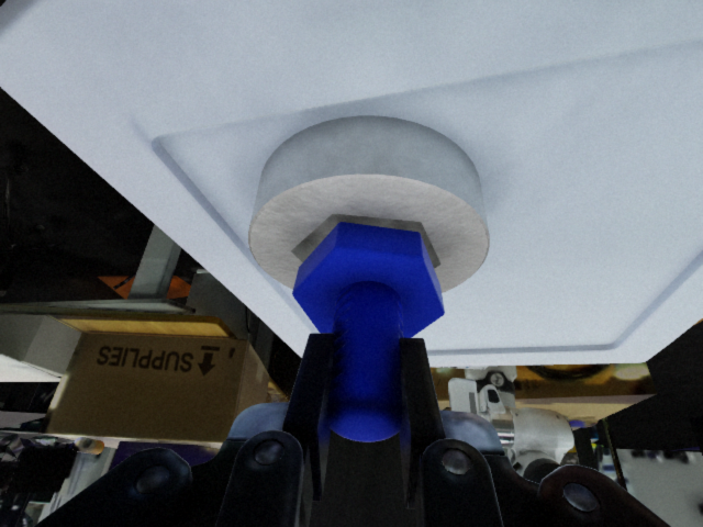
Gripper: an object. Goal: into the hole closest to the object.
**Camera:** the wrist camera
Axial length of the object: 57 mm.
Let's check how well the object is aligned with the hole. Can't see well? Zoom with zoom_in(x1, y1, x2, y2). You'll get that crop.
zoom_in(190, 90, 550, 450)
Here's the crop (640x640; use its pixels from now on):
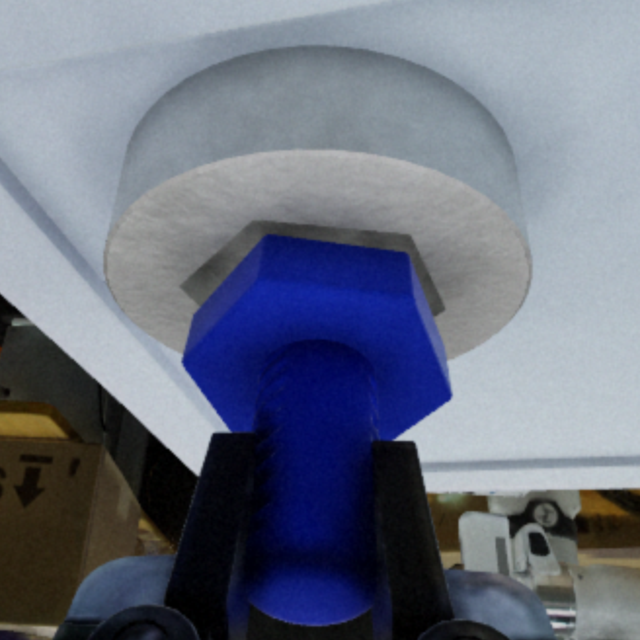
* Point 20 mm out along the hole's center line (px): [311, 383]

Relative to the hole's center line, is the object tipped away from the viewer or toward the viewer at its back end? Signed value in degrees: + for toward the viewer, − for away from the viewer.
19

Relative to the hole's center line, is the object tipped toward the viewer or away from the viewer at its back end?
Toward
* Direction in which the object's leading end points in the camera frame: [0.07, -0.65, 0.76]
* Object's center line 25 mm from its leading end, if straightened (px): [316, 449]
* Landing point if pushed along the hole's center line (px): [320, 292]
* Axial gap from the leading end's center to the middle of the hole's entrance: 9.5 mm
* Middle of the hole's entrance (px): [314, 298]
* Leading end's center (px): [319, 331]

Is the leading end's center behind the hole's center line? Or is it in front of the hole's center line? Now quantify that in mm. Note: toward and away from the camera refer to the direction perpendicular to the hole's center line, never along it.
2.7 mm in front

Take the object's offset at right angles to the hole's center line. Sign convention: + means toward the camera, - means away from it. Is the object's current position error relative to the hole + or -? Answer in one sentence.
The error is +.
